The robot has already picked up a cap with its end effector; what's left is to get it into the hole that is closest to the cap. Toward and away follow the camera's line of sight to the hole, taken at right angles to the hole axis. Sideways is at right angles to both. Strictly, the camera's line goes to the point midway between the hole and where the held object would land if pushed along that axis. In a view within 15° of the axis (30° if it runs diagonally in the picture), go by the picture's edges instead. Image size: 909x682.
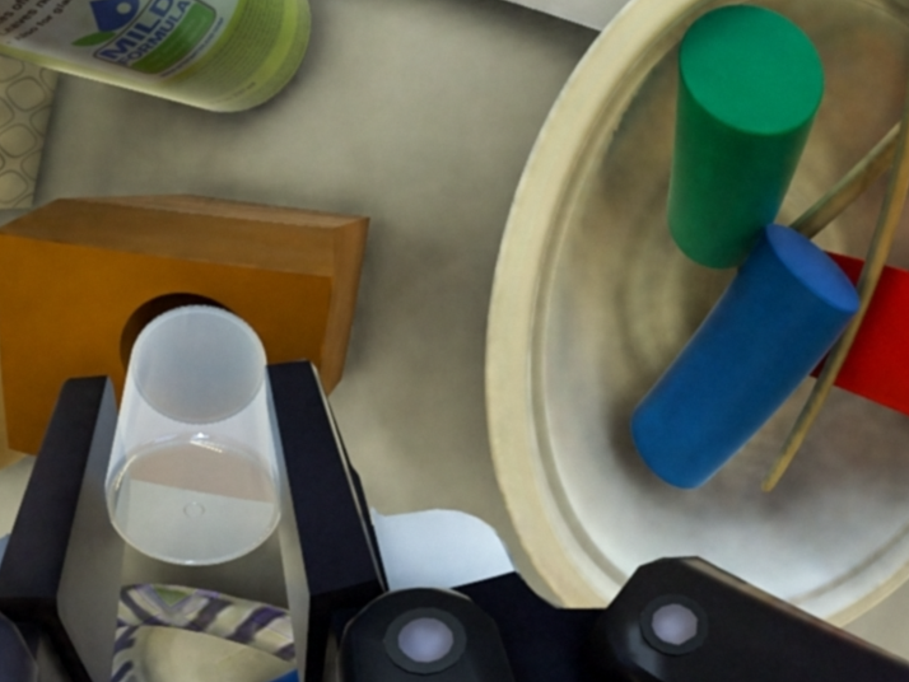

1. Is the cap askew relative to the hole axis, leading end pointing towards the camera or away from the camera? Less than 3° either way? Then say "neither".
away
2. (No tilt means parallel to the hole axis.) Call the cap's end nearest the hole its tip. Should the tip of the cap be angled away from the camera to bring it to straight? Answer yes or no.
no
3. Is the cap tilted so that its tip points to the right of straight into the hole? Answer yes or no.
no
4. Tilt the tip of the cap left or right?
Right
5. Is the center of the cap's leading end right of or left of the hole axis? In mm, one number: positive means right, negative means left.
2.4
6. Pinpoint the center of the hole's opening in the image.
(187, 358)
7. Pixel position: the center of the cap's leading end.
(198, 367)
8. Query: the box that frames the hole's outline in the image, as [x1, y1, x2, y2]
[119, 292, 258, 417]
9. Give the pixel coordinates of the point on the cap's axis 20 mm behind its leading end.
(196, 432)
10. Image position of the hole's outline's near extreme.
(214, 300)
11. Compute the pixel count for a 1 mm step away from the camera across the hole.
4.9
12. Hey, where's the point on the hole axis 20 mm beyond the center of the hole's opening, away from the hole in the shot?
(156, 419)
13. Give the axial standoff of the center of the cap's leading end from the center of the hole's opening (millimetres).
2.3
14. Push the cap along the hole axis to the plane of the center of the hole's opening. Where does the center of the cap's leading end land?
(201, 361)
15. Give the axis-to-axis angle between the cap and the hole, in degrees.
11
